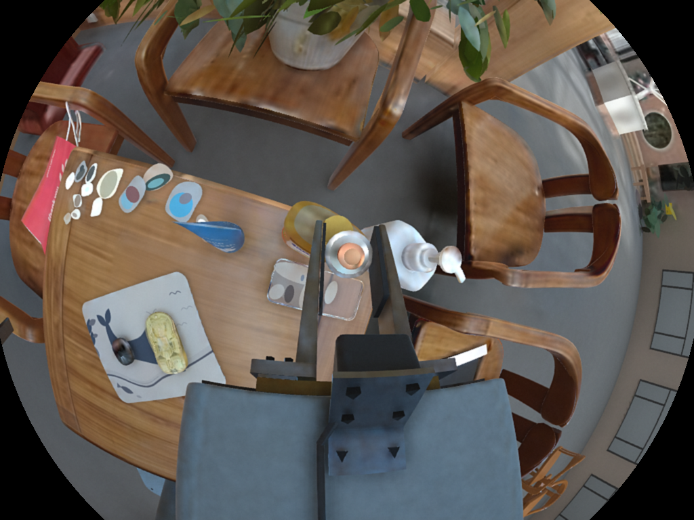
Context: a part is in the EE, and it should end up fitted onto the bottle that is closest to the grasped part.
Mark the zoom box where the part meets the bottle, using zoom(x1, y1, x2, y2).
zoom(290, 200, 400, 310)
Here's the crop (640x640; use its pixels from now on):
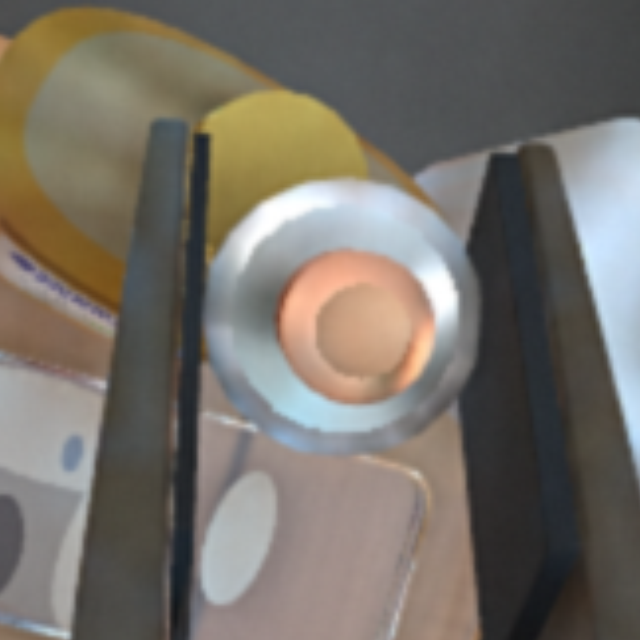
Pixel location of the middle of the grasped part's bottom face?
(330, 309)
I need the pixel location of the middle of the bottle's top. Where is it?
(278, 183)
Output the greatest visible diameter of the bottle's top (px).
188 px
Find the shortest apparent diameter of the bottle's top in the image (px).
181 px
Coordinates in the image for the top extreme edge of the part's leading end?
(331, 182)
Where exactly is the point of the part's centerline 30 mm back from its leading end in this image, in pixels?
(356, 327)
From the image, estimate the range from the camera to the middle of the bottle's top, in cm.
18.8 cm
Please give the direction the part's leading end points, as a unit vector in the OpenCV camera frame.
[-0.09, -0.09, 0.99]
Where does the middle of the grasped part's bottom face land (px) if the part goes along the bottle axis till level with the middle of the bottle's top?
(297, 307)
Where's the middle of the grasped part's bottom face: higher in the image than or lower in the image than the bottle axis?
lower
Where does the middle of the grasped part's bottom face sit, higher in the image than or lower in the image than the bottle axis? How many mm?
lower, 16.3 mm
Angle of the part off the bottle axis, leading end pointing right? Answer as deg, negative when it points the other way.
11
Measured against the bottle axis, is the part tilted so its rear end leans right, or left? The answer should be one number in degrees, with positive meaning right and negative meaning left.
-11
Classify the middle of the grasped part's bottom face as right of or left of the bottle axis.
right
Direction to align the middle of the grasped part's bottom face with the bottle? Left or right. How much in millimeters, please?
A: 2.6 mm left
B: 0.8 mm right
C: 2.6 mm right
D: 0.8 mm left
A
